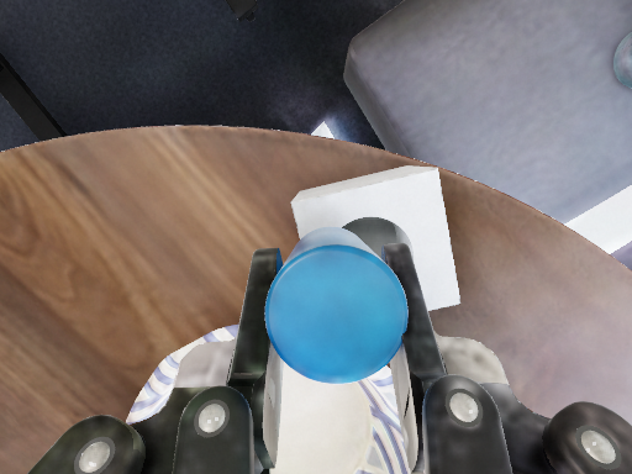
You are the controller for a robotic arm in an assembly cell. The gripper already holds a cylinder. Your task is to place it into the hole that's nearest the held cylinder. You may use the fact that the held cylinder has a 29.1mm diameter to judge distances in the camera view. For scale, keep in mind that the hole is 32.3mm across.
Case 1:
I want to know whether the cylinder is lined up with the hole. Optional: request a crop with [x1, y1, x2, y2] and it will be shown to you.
[130, 100, 450, 420]
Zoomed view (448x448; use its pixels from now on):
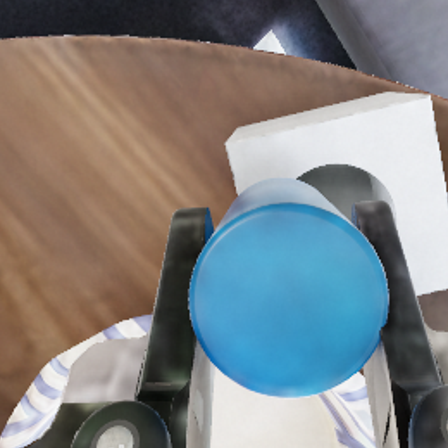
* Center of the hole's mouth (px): (335,223)
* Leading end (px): (280,232)
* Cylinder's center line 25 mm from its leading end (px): (282,253)
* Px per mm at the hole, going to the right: 3.8
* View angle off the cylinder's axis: 10 deg
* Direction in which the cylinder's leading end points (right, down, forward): [0.02, -0.09, 1.00]
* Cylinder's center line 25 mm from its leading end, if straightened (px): (281,266)
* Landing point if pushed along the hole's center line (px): (280,227)
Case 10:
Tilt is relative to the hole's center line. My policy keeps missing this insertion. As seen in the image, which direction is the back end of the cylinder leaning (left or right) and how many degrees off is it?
Right, 2 degrees
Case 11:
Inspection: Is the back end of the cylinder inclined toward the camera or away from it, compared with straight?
The back end is inclined 6° toward the camera.
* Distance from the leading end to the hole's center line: 14.9 mm
